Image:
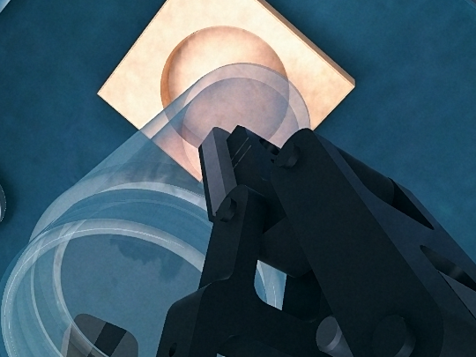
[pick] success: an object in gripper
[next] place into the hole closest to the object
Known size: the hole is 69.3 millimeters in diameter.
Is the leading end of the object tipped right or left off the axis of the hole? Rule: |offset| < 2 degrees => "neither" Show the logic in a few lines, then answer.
Leading end at (244, 127)
50 mm back along its center line: (228, 156)
If it were straight, that would be at (226, 157)
The difference has a component of 2.1 px right
At about 2.28 px/mm, that's 2.1 / 2.28 = 0.9 mm
Its back end leans asin(0.9 / 50) = 1° that way, so its leading end points left
=> neither
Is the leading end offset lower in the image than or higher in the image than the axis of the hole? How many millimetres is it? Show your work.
Leading end at (244, 127), hole at (223, 92)
Gap along the axis ≈ 15.0 mm
Pushed straight in, it lands at (249, 120)
Its miss has a component of 26.4 px down in the image
Scale that way ≈ 1.85 px/mm
Offset = 26.4 / 1.85 = 14.3 mm
=> 14.3 mm lower
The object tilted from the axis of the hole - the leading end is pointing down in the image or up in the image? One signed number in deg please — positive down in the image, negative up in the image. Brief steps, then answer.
Leading end at (244, 127)
50 mm back along its center line: (228, 156)
If it were straight, that would be at (226, 157)
The difference has a component of 0.3 px up in the image
At about 2.2 px/mm, that's 0.3 / 2.2 = 0.1 mm
Its back end leans asin(0.1 / 50) = 0° that way
=> 0
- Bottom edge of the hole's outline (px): (222, 155)
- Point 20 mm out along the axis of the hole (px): (215, 100)
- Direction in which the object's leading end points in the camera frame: [0.20, -0.32, 0.93]
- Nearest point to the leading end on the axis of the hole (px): (217, 98)
